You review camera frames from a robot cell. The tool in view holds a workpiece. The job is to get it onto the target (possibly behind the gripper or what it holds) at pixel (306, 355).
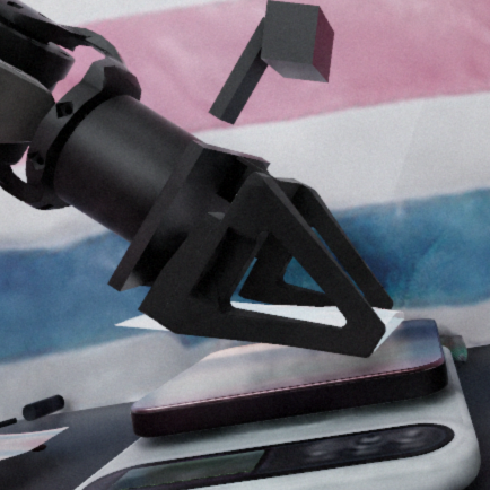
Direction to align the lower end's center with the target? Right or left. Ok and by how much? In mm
Right, 10.9 mm
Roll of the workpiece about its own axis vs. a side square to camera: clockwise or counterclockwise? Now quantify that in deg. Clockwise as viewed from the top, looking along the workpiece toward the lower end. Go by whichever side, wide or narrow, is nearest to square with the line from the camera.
Clockwise, 12°
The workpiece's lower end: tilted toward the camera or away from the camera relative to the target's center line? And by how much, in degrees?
Away, 5°
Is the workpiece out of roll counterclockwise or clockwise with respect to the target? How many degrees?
Clockwise, 1°
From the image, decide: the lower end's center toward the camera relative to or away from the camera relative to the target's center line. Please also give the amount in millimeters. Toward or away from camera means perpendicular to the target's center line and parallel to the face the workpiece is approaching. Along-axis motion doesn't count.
Hard to tell from this view: probably between 15.0 mm toward and 2.0 mm toward. I'd look again from closer, or from another side.
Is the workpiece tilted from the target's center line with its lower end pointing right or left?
Left
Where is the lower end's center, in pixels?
(277, 322)
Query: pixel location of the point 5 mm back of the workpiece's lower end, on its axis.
(277, 311)
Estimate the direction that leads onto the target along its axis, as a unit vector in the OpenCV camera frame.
[0.16, 0.99, 0.02]
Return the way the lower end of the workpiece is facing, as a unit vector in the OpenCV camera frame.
[-0.08, 1.00, 0.06]
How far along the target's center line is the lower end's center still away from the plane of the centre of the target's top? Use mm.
18.5 mm
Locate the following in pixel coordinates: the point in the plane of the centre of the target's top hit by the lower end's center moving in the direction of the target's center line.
(283, 361)
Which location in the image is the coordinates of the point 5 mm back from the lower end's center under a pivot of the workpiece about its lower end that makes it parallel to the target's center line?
(275, 311)
